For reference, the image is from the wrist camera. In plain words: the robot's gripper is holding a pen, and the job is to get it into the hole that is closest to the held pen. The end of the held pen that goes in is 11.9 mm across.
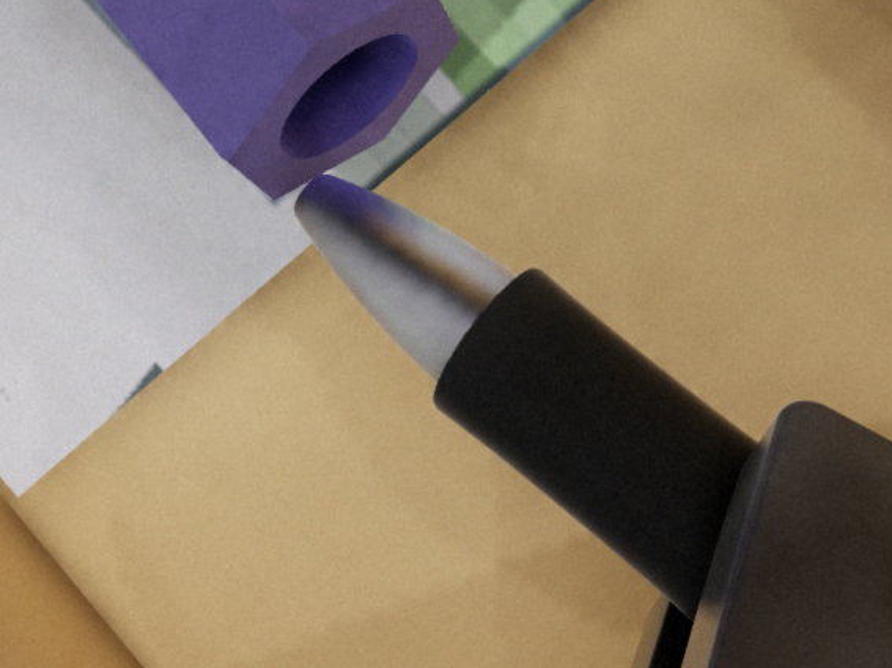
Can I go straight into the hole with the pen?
No. Swing the pen's tail end 11° to the left, pivoting on its leading end. Shift the pen 6.9 mm to the right and 0.6 mm nearer to the camera. Then push it straight in.
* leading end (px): [308, 192]
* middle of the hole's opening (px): [350, 97]
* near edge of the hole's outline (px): [329, 68]
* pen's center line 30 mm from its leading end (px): [639, 459]
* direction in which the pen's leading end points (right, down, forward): [-0.75, -0.52, 0.40]
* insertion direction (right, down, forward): [-0.62, -0.65, 0.44]
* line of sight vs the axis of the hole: 67°
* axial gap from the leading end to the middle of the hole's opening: 3.3 mm
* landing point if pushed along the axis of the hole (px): [282, 160]
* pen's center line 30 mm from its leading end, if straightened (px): [580, 525]
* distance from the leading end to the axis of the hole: 6.9 mm
